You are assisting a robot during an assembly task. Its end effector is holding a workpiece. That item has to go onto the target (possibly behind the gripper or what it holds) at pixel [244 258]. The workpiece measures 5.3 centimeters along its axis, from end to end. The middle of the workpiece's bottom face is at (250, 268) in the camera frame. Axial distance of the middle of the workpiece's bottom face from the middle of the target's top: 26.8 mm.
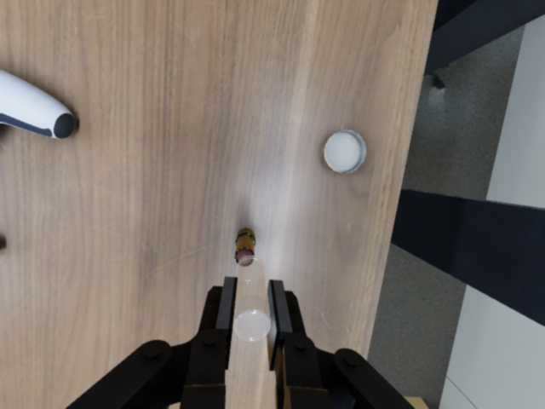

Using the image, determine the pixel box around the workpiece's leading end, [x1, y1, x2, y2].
[236, 255, 264, 280]
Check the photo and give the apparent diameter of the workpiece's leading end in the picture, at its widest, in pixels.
28 px
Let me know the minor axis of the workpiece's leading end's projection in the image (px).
25 px
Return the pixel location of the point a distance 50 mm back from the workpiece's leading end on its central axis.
(252, 322)
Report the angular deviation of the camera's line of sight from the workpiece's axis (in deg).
29°
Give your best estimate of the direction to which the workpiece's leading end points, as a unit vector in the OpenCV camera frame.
[-0.09, -0.28, 0.96]
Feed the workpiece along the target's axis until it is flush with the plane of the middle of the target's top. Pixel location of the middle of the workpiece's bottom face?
(250, 254)
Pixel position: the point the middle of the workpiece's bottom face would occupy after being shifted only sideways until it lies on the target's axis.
(243, 272)
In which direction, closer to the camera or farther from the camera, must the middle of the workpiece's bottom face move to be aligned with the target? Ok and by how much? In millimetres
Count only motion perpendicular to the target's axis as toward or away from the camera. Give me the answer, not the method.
farther, 3 mm
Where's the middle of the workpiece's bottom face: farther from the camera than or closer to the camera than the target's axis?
closer
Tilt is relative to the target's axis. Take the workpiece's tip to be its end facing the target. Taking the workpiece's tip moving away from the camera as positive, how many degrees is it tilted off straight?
-8°
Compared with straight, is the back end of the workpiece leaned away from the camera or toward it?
Away from the camera
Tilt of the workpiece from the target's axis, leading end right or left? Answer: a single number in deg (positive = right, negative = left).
-1
